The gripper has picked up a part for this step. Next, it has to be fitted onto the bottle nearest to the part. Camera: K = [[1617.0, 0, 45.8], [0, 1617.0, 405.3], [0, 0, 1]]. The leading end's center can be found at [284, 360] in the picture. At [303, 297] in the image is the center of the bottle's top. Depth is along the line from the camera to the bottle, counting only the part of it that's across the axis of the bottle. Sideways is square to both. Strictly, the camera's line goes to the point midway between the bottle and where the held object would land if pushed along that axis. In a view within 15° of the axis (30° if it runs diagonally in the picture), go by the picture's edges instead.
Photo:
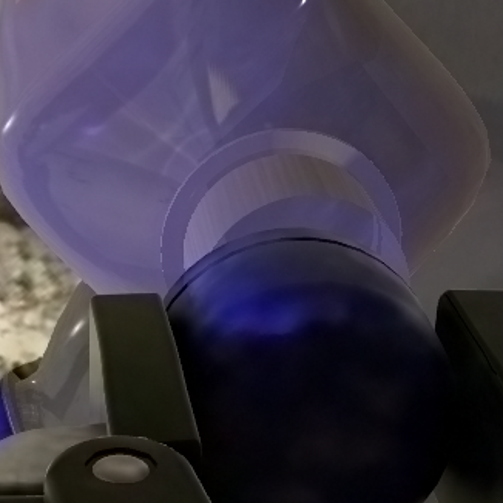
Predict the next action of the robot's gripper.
Shift the part 4.7 mm right and 4.2 mm to the far side. Then push it straight on.
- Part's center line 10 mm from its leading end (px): [299, 400]
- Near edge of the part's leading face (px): [232, 239]
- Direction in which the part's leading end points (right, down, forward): [-0.02, -0.43, 0.90]
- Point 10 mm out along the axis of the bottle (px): [318, 330]
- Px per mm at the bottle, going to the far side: 7.5
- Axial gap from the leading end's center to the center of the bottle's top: 22.1 mm
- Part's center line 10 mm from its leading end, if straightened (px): [300, 401]
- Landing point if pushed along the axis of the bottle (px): [254, 283]
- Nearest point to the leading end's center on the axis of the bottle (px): [338, 375]
